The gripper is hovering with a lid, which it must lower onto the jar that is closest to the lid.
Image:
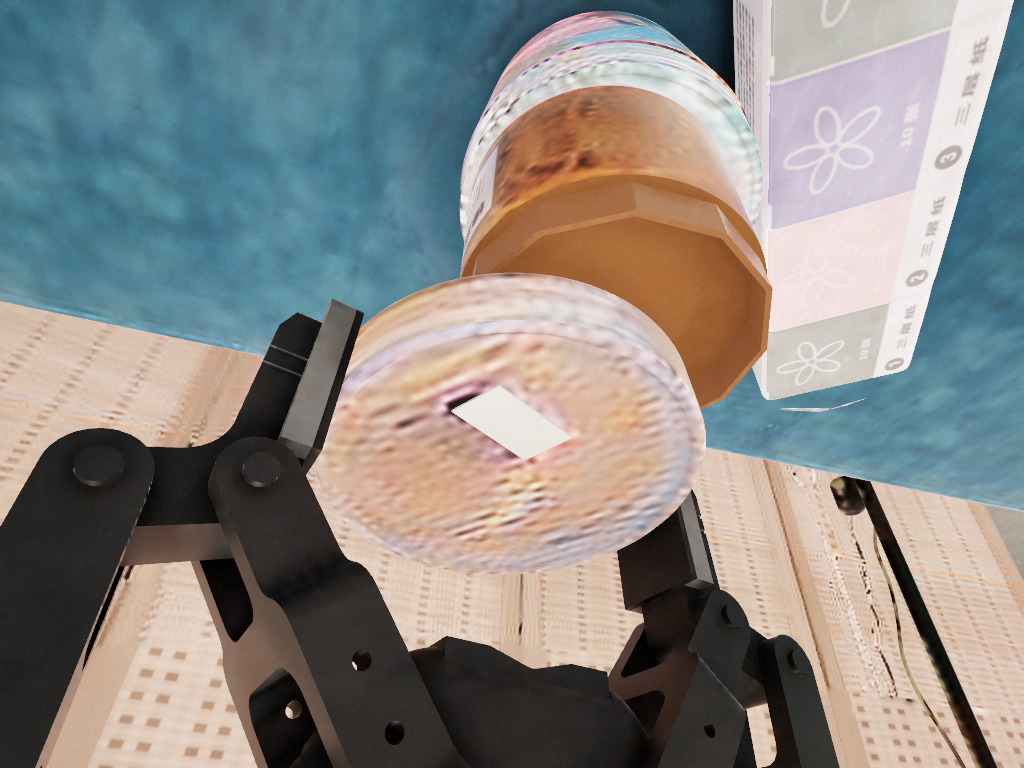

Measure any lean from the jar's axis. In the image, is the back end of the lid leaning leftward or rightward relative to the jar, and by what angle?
Rightward, 4°
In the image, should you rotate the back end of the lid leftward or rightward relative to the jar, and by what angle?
Leftward, 4°
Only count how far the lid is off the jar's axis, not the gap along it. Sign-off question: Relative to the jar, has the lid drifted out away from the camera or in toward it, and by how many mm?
Out away from the camera, 4 mm
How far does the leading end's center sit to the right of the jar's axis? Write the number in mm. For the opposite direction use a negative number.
-25
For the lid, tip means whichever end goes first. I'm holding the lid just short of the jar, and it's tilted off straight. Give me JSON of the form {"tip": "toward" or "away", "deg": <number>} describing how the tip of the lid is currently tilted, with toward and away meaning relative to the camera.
{"tip": "away", "deg": 6}
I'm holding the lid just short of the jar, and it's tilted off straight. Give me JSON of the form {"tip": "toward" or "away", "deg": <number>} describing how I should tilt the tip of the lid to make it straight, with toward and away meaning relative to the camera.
{"tip": "toward", "deg": 6}
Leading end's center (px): (508, 426)
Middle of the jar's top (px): (611, 347)
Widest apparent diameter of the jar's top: 315 px
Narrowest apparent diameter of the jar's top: 219 px
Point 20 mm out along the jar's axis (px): (618, 409)
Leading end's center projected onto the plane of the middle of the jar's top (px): (511, 363)
